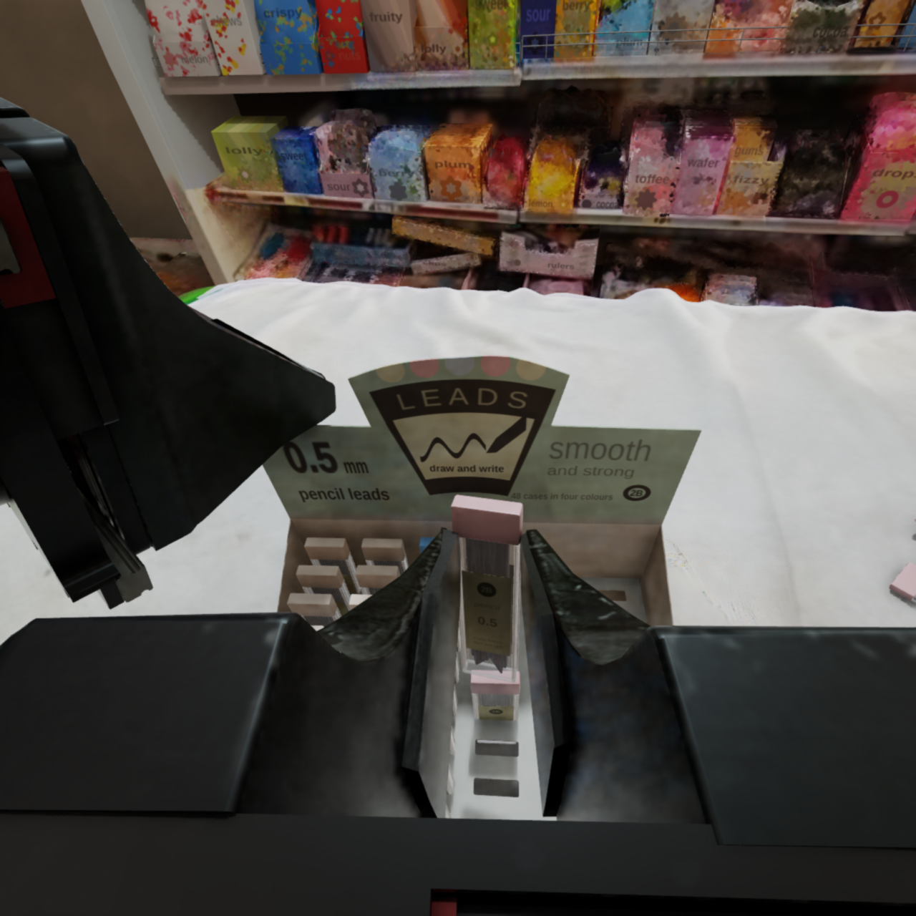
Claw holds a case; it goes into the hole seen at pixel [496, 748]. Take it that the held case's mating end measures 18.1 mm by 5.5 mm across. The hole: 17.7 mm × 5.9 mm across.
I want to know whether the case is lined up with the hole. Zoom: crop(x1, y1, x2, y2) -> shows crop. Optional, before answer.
crop(320, 500, 650, 830)
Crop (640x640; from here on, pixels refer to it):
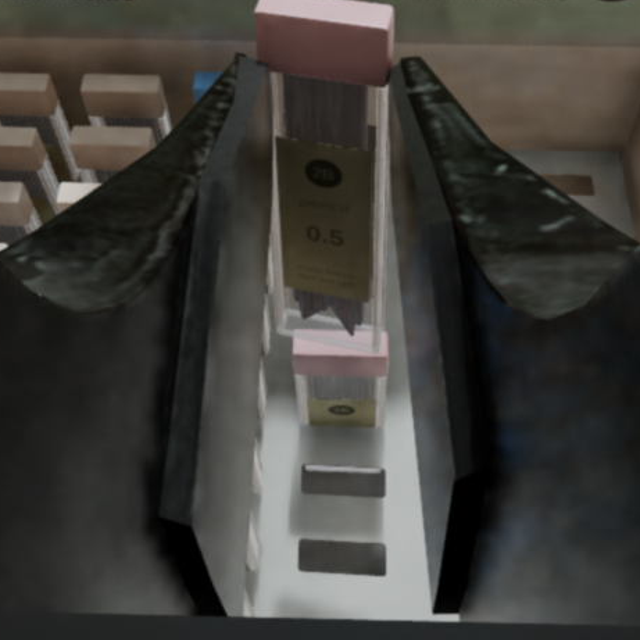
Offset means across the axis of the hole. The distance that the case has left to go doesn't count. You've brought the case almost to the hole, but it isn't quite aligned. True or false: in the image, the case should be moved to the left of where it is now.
False
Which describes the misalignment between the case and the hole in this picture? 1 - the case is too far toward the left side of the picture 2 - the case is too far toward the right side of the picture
1
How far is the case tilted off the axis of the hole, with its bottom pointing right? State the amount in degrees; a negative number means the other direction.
-1
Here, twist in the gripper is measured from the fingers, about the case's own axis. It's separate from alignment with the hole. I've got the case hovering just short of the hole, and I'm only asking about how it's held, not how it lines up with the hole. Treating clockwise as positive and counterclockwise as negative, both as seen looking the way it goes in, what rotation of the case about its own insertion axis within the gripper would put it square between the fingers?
-12°
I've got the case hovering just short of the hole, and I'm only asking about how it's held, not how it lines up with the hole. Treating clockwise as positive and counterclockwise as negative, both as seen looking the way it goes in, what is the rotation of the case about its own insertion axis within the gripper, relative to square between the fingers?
12°
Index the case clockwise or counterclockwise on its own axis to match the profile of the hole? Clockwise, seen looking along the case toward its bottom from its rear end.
Counterclockwise
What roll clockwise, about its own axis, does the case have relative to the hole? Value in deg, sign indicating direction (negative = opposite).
10
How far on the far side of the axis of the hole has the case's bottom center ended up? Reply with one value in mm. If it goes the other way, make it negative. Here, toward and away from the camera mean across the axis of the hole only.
7.7
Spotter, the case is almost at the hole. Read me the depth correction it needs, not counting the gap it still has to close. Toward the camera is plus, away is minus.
+7.7 mm
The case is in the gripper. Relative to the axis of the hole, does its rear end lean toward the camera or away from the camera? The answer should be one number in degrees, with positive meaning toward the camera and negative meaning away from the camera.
-12
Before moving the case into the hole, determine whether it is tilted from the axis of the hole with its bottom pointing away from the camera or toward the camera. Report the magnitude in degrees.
Toward, 12 deg
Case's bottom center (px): (330, 332)
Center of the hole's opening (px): (343, 480)
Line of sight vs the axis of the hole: 15 deg
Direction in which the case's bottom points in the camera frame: [0.04, 0.81, 0.58]
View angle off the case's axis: 33 deg
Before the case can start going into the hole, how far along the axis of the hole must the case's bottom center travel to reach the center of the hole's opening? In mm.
Hard to tell when looking along the axis: roughly 46 to 72 mm. A side view would help.
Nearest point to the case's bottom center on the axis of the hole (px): (340, 377)
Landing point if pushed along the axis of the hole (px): (334, 441)
